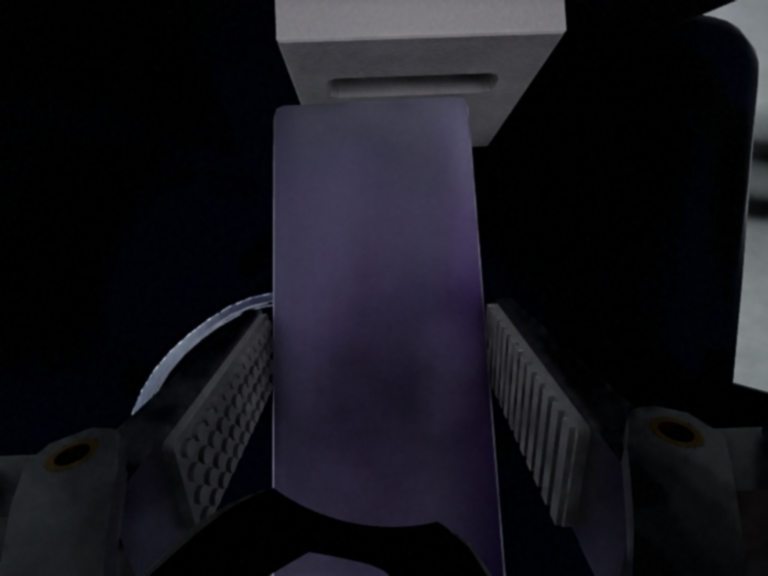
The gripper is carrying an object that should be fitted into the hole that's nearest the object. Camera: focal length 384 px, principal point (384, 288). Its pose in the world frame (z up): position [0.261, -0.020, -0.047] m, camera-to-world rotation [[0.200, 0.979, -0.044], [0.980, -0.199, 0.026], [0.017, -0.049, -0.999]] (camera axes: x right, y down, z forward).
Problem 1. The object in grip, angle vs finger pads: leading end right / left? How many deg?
0°
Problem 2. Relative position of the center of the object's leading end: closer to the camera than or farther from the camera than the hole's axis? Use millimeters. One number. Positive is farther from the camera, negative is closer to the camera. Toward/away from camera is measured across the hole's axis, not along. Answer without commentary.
-17
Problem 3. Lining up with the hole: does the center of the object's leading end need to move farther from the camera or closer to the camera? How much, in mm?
Farther, 17 mm
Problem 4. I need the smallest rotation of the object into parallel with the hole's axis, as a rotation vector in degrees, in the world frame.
[1, 6, 0]
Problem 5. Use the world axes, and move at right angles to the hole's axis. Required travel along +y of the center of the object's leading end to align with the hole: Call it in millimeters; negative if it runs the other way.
16
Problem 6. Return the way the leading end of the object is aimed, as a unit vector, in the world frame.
[-0.98, 0.16, -0.10]
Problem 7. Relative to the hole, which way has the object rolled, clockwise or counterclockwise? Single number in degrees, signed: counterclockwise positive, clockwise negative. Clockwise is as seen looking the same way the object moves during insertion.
2
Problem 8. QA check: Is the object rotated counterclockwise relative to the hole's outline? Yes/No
Yes
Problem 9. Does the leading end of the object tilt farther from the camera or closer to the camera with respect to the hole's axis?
Farther
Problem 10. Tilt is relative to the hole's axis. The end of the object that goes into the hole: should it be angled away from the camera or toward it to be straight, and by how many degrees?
Toward the camera, 6°
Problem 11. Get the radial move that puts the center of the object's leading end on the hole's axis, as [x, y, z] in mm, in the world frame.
[2.5, 15.6, -16.2]
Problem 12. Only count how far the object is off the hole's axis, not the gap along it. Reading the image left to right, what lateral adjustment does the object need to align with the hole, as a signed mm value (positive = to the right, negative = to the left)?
+15 mm
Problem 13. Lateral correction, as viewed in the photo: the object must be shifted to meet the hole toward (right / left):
Right
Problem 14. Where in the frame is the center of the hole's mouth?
(411, 85)
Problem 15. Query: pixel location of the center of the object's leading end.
(370, 106)
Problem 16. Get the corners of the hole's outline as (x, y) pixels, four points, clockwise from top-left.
(324, 78), (502, 72), (491, 92), (328, 98)
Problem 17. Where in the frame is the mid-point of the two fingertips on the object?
(380, 334)
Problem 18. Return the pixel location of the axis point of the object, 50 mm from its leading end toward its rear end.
(376, 254)
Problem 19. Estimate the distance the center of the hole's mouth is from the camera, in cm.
16.3 cm
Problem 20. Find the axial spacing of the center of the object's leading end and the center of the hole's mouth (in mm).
16 mm
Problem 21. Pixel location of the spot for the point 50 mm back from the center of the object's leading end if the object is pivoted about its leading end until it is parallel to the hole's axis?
(377, 257)
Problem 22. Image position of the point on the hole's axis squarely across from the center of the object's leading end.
(414, 127)
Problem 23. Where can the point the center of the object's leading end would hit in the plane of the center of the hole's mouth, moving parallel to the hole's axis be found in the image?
(368, 59)
